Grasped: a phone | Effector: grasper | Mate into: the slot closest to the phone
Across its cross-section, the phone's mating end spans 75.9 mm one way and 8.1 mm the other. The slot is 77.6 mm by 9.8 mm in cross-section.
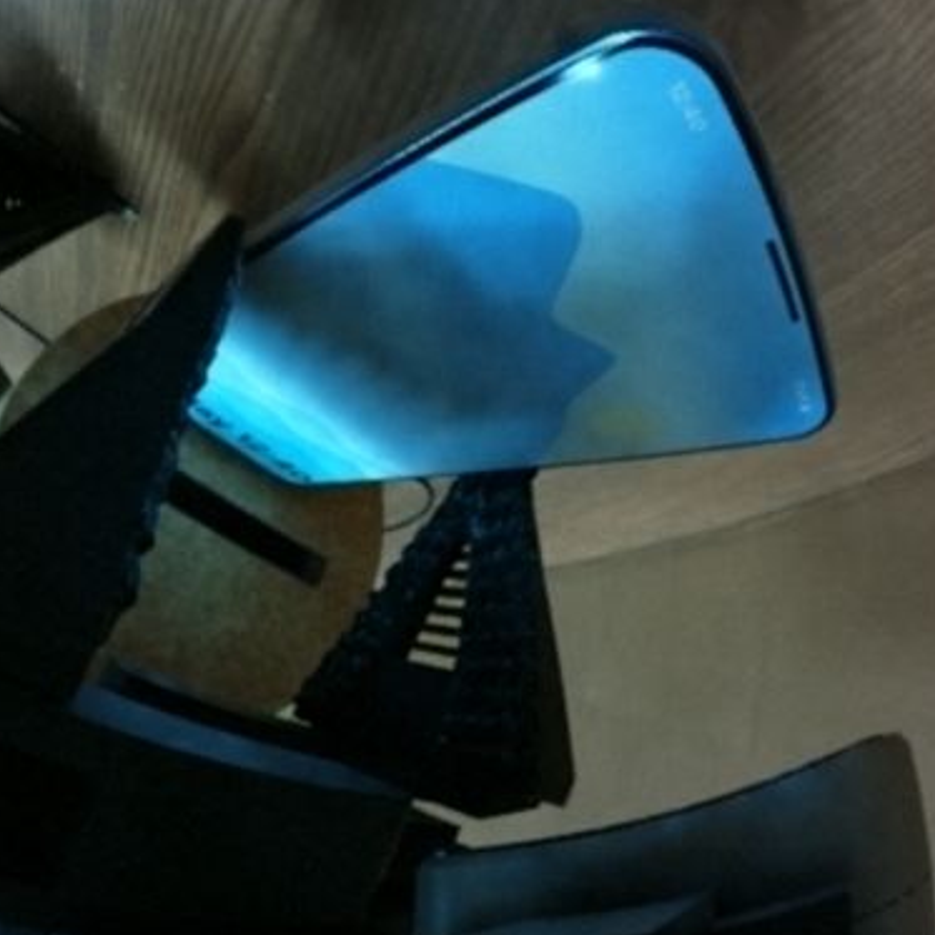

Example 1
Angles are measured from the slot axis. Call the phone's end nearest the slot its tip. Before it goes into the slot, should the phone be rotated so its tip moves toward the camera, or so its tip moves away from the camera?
It should be rotated so its tip moves toward the camera.
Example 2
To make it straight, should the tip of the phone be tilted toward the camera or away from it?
The tip should be tilted 2° toward the camera.
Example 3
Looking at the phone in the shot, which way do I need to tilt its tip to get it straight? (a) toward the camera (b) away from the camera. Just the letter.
a
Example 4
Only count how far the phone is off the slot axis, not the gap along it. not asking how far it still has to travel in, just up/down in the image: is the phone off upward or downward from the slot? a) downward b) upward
b
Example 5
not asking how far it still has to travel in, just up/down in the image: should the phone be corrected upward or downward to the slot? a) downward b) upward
a
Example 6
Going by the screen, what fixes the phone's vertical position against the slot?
Bring it lower
